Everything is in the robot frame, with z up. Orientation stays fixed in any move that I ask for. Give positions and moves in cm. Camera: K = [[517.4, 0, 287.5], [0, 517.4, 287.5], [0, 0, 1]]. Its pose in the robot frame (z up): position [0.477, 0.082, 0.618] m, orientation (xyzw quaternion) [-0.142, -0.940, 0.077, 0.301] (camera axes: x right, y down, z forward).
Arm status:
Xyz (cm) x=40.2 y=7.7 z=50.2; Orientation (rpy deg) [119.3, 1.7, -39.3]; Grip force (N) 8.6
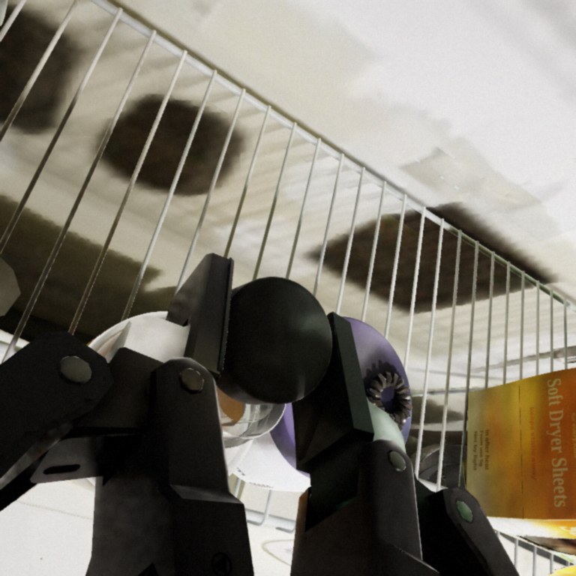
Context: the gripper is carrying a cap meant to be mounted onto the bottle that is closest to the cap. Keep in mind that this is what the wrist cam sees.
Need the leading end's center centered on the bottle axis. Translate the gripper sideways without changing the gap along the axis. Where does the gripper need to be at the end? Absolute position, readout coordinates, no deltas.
x=40.3 y=8.9 z=50.2

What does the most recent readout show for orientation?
[119.3, 1.7, -39.3]

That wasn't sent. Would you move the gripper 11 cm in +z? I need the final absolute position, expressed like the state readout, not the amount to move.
x=40.2 y=7.7 z=61.2
